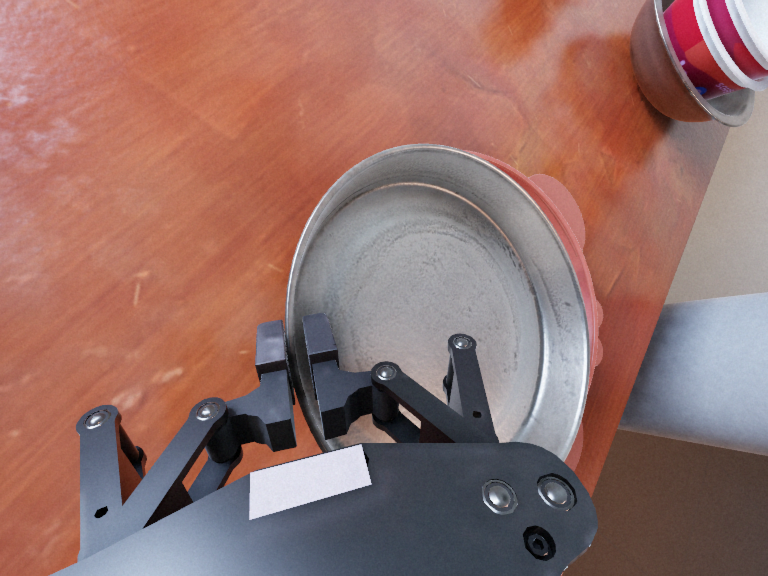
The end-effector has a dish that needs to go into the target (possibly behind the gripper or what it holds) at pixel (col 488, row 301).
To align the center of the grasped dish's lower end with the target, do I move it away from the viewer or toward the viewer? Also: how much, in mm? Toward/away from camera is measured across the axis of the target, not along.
Away, 34.4 mm
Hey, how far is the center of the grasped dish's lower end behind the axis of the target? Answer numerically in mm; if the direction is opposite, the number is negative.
-34.4
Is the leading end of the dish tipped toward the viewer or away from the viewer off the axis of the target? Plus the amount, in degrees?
Toward, 4°
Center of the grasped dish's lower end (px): (439, 325)
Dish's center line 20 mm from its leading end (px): (472, 320)
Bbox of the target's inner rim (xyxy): [341, 155, 592, 468]
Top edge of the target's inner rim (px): (460, 154)
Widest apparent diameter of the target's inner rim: 317 px
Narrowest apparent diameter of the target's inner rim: 247 px
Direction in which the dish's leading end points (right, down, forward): [-0.48, 0.18, 0.86]
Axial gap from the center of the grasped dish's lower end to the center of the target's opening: 6.6 mm
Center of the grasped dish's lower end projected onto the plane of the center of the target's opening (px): (431, 326)
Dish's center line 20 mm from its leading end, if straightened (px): (469, 322)
